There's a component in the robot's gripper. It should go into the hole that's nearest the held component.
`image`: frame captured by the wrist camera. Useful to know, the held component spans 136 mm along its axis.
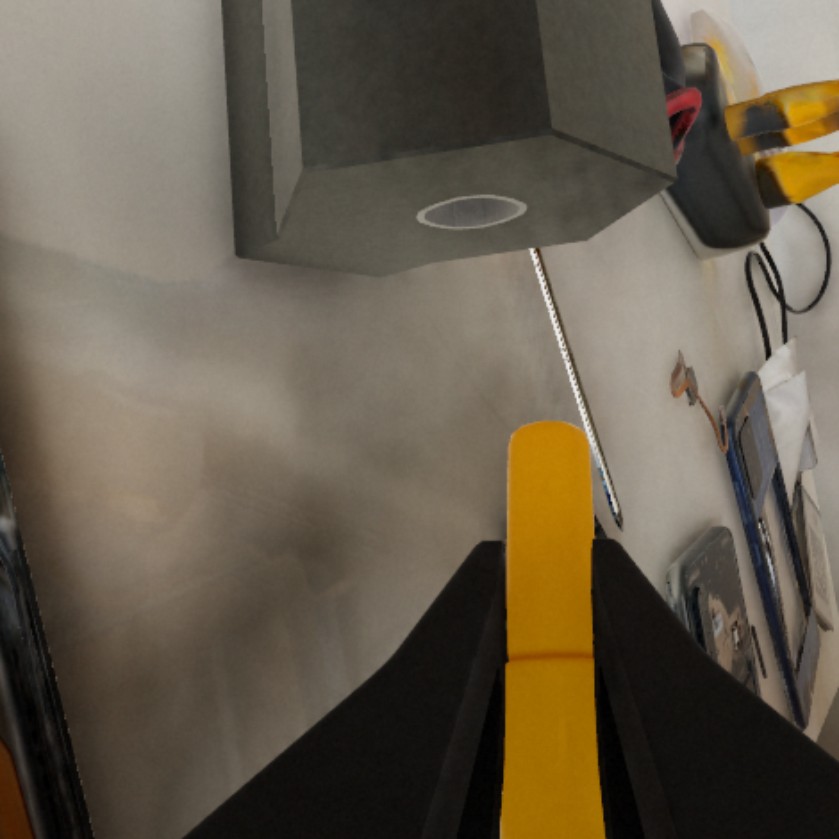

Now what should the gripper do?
Swing the component's tail end 6° to the right and 16° away from the viewer, pivoting on its leading end. Shift the component 7.5 mm to the left and 0.8 mm away from the viewer. Then push it straight in.

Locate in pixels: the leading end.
(548, 428)

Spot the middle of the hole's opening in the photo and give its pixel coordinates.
(472, 213)

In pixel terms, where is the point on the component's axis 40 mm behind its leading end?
(554, 744)

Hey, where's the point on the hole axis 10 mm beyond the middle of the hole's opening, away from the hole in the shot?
(479, 278)

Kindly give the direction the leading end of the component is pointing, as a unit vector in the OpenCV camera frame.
[-0.02, -0.90, 0.44]

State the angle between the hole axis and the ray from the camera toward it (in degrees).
73°

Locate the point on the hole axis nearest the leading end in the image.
(495, 435)

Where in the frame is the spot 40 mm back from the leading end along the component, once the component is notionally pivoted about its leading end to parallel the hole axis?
(583, 730)

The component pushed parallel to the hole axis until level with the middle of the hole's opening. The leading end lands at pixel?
(522, 206)
